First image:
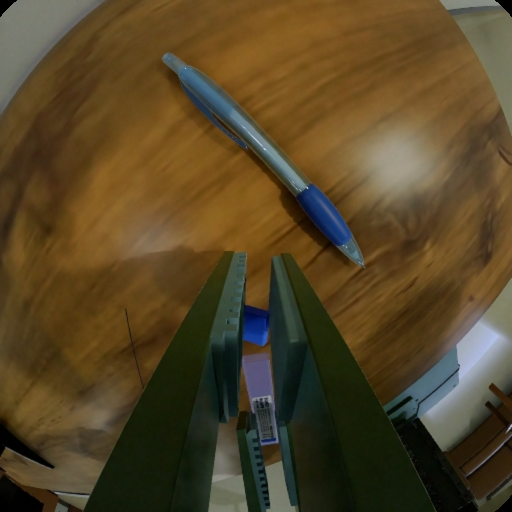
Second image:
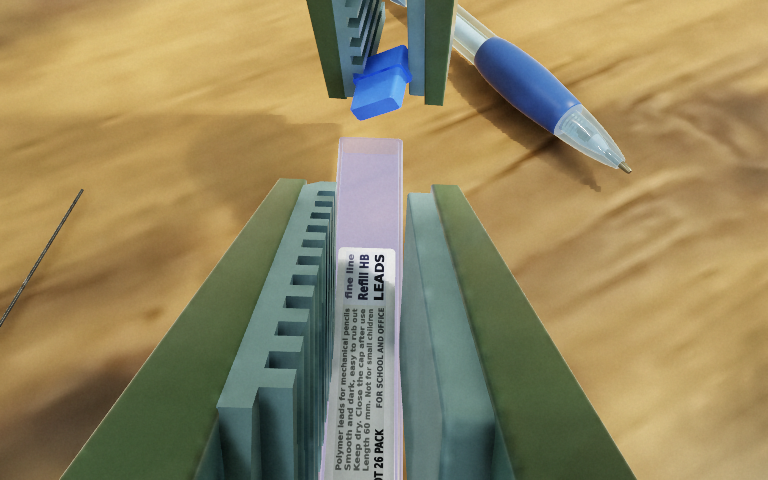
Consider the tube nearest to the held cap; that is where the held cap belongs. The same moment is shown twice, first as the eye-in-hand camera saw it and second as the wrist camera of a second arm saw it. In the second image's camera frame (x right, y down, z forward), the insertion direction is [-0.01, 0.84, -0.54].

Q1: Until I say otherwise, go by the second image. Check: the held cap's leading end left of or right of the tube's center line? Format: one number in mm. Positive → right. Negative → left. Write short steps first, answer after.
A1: Leading end at (375, 109), tube at (370, 146)
Gap along the axis ≈ 8.7 mm
Pushed straight in, it lands at (374, 146)
Its miss has a component of 3.4 px right
Scale that way ≈ 5.91 px/mm
Offset = 3.4 / 5.91 = 0.6 mm
Answer: +0.6
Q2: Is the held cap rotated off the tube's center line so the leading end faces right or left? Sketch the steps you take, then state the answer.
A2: Leading end at (375, 109)
10 mm back along its center line: (384, 70)
If it were straight, that would be at (376, 70)
The difference has a component of 7.9 px right
At about 5.4 px/mm, that's 7.9 / 5.4 = 1.5 mm
Its back end leans asin(1.5 / 10) = 9° that way, so its leading end points left
Answer: Left
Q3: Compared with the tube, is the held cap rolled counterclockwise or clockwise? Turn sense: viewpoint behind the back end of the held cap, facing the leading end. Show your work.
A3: Across its leading end, its midline runs from (353, 116) to (397, 102)
Matched to the tube, that would run from (349, 105) to (401, 113)
So it's rolled about 33° clockwise
Answer: Clockwise
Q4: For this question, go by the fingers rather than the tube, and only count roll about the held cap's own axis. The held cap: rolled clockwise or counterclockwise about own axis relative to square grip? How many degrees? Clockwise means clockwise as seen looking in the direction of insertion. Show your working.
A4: Across its leading end, its midline runs from (353, 116) to (397, 102)
Square in the fingers, that would run from (349, 107) to (401, 111)
So it's rolled about 28° clockwise
Answer: Clockwise, 28 degrees
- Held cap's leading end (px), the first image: (254, 340)
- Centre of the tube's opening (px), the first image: (255, 357)
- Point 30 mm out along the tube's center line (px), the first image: (244, 288)
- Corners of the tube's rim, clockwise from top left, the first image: (242, 356), (266, 352), (268, 359), (243, 362)
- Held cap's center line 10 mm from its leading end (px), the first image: (254, 317)
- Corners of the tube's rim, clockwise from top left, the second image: (342, 138), (399, 140), (398, 155), (342, 153)
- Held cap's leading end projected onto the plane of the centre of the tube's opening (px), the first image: (256, 357)
